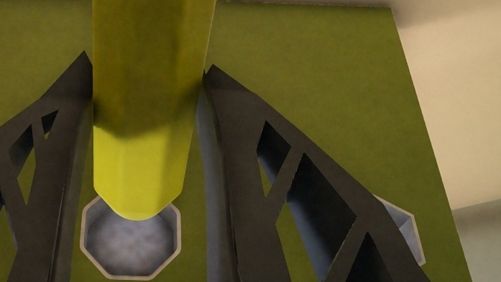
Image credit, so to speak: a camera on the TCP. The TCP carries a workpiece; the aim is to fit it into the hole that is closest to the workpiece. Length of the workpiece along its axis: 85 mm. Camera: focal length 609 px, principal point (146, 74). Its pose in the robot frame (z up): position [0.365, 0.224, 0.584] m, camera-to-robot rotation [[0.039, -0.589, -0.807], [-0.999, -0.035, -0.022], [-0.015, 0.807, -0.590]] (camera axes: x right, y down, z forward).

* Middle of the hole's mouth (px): (131, 229)
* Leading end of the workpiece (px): (136, 194)
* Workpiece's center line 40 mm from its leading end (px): (148, 56)
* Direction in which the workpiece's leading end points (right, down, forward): [-0.06, 0.69, 0.72]
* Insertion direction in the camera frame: [-0.04, 0.59, 0.81]
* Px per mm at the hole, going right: 4.3
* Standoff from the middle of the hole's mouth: 20 mm
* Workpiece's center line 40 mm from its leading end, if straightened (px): (143, 82)
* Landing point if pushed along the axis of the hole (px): (134, 230)
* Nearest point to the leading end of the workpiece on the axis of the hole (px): (132, 193)

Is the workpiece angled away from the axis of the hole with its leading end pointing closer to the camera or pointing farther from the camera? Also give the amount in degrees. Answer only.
Closer, 8°

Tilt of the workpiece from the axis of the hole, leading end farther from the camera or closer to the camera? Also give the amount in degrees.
Closer, 8°

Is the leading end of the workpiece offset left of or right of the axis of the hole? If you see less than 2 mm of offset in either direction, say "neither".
neither

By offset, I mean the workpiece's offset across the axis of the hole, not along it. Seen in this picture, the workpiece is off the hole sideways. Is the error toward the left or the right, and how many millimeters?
Toward the right, 1 mm

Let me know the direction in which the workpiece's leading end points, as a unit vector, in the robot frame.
[-0.99, 0.02, 0.14]

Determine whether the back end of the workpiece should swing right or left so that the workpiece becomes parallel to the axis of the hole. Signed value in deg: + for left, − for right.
+1

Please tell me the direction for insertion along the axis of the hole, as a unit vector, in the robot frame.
[-1.00, 0.00, 0.00]
